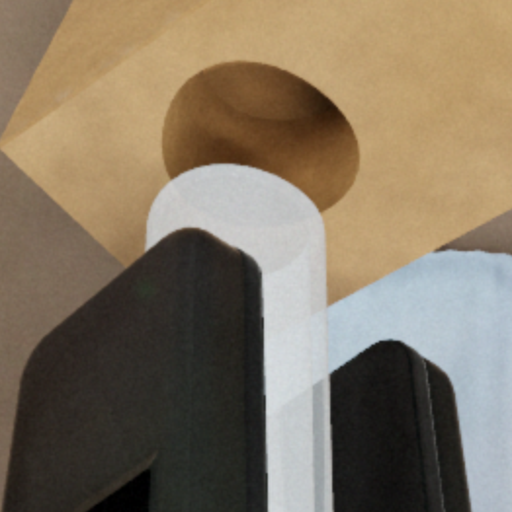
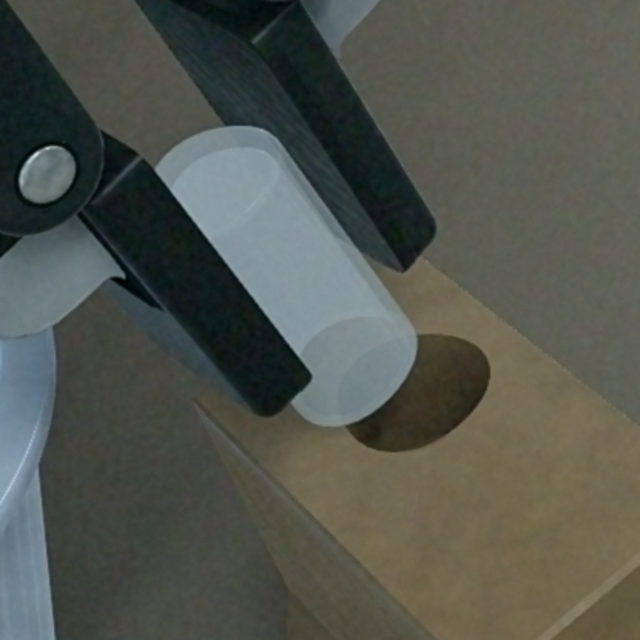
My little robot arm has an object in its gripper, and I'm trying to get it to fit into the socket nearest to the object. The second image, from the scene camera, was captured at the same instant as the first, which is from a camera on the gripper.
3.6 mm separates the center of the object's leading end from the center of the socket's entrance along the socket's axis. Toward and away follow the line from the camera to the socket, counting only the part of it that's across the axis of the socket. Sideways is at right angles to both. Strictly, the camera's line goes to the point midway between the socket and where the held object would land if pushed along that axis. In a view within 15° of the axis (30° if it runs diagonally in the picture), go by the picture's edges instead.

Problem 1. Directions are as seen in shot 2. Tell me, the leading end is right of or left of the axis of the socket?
left

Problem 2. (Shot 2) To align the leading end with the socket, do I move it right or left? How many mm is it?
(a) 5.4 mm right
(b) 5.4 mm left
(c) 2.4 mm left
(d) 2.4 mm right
a

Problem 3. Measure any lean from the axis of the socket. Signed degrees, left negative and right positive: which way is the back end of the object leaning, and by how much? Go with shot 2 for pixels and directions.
-9°

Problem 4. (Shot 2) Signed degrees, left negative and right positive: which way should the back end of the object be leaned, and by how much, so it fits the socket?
+9°

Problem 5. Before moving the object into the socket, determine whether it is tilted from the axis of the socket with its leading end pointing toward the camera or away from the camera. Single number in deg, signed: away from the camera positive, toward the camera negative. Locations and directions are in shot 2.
5

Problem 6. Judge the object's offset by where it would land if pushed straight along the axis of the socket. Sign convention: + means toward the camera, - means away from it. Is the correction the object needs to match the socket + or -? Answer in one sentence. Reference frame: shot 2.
The correction is +.

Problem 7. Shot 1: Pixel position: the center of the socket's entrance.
(257, 149)

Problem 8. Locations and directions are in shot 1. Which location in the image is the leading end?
(233, 229)

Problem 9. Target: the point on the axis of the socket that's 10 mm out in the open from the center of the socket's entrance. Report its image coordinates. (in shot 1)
(240, 218)

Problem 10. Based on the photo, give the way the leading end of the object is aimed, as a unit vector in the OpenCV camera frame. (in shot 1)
[-0.03, -0.69, 0.72]

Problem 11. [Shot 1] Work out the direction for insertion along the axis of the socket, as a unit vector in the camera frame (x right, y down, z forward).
[0.11, -0.60, 0.79]

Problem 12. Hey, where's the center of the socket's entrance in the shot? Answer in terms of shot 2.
(412, 389)

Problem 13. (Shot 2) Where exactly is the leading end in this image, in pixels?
(350, 364)

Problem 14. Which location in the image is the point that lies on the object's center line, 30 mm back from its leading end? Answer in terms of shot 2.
(230, 204)

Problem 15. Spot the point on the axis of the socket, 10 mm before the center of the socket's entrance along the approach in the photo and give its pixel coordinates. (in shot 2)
(389, 329)

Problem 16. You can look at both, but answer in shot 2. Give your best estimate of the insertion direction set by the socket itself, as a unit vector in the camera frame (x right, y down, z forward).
[0.13, 0.73, 0.67]

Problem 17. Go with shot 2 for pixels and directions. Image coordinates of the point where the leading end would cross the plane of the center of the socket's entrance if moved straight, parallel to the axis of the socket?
(359, 385)

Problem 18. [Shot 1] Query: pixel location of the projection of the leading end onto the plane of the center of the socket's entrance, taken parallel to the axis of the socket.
(239, 206)
